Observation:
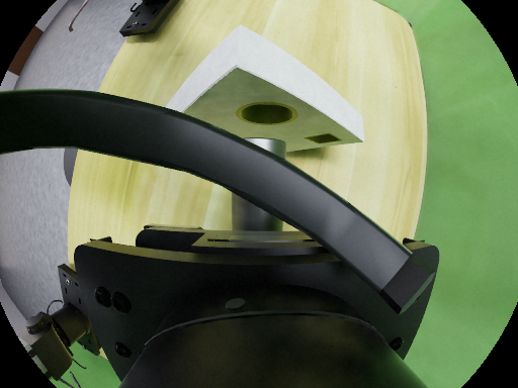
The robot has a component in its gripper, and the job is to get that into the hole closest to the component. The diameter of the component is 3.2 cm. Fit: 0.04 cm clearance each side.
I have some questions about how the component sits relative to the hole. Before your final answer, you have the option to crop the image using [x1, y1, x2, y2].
[140, 30, 370, 260]
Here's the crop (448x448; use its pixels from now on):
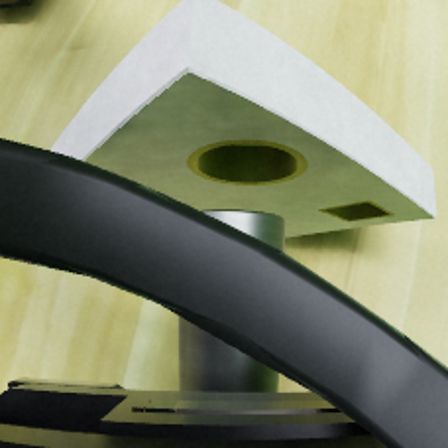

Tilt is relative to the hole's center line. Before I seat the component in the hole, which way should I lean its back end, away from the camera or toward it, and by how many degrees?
Toward the camera, by 8 degrees.

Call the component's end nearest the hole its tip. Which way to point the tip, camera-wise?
Away from the camera.

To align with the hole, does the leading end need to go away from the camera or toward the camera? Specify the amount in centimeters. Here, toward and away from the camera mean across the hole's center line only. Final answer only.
away, 0.30 cm

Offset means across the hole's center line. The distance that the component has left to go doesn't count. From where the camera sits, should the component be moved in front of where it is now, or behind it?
behind

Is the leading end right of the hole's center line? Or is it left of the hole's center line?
left

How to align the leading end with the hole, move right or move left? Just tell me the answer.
right

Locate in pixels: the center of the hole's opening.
(247, 165)

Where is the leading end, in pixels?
(232, 216)

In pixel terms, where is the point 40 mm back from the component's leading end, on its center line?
(229, 347)

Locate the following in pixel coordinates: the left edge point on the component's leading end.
(180, 216)

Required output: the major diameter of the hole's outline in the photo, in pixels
102 px

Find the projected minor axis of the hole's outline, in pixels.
39 px

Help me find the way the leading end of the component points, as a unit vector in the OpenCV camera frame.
[0.03, -0.99, -0.15]

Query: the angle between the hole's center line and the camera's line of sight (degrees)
68 degrees

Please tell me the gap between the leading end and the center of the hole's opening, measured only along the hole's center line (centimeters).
1.82 cm

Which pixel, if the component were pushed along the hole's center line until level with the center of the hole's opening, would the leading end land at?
(234, 161)
